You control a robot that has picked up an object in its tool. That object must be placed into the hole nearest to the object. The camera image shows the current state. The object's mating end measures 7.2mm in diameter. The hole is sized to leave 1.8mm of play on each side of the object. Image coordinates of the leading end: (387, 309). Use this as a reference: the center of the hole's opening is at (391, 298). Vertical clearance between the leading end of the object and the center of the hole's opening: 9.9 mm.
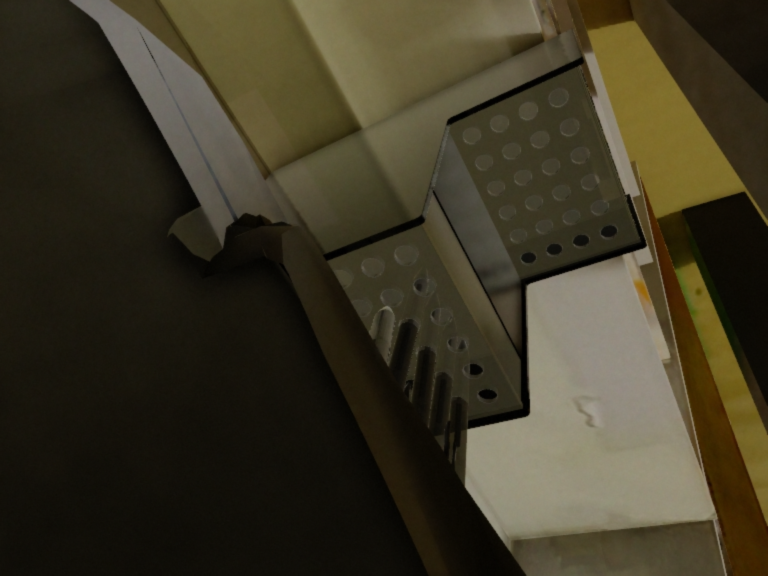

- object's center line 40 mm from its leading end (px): (380, 337)
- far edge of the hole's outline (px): (389, 306)
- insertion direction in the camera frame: [0.20, -0.58, 0.79]
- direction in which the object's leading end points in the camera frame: [0.08, -0.28, 0.96]
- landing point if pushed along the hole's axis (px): (390, 297)
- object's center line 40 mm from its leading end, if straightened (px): (370, 362)

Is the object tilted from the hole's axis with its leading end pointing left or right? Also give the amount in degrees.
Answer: left, 1°

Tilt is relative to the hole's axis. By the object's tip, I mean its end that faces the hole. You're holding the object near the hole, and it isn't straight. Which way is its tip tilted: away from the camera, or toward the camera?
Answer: away

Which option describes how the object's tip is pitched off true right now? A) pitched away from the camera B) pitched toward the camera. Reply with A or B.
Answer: A
